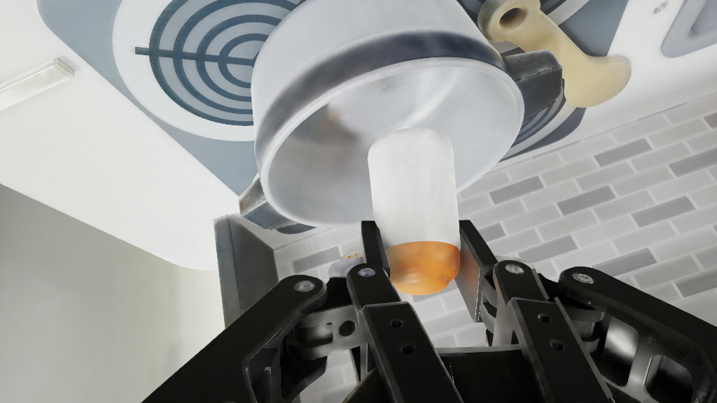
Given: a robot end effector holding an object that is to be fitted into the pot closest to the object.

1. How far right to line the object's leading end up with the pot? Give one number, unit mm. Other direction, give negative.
-8.1
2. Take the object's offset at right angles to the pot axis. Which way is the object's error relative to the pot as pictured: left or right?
Right
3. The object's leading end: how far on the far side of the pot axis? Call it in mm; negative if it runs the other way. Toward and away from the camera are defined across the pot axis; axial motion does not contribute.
-21.5
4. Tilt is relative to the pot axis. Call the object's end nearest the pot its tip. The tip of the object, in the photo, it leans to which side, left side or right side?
right
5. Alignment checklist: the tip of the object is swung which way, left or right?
right
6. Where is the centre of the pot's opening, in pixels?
(395, 165)
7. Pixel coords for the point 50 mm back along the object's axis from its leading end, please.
(420, 265)
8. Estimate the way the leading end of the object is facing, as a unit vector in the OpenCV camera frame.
[-0.03, -0.90, 0.44]
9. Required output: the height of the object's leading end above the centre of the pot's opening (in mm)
7.6 mm
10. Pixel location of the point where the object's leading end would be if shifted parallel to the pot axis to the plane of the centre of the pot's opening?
(403, 134)
